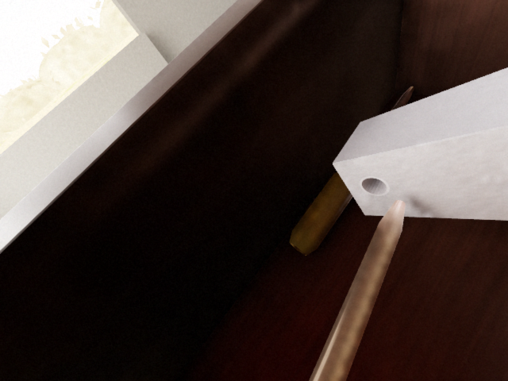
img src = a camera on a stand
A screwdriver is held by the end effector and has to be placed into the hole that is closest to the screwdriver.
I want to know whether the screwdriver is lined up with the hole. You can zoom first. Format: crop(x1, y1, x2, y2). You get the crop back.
crop(328, 150, 508, 330)
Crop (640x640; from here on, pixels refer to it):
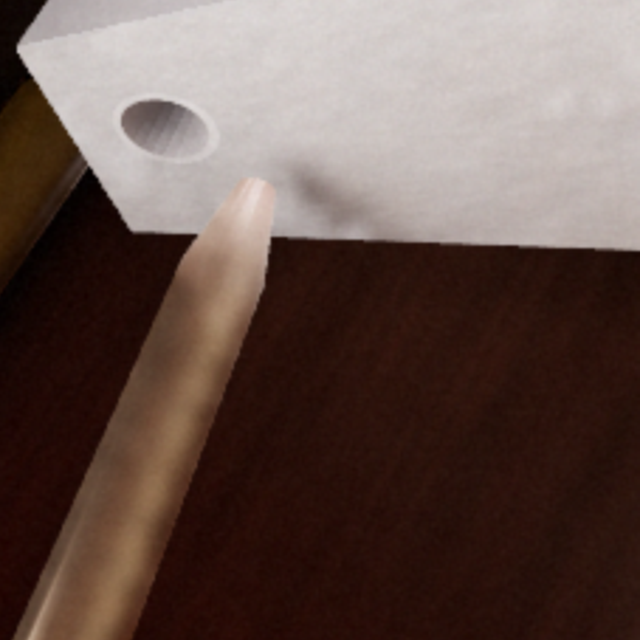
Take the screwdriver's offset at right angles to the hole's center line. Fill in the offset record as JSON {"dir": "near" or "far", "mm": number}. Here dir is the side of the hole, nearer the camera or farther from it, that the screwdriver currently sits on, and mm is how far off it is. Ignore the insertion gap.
{"dir": "near", "mm": 1.0}
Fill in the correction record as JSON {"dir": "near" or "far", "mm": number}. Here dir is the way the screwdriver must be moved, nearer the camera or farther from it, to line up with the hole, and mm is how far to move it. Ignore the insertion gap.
{"dir": "far", "mm": 1.0}
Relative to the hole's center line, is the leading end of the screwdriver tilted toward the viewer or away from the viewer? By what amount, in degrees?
1 degree toward
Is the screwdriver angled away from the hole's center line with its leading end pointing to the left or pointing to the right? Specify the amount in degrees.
0 degrees
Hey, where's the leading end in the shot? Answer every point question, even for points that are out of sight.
[255, 189]
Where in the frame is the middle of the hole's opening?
[163, 129]
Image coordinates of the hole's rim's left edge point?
[121, 116]
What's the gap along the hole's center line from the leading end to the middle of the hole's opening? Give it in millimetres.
4.6 mm
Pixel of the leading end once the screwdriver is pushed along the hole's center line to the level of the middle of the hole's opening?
[269, 154]
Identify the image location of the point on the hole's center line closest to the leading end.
[147, 160]
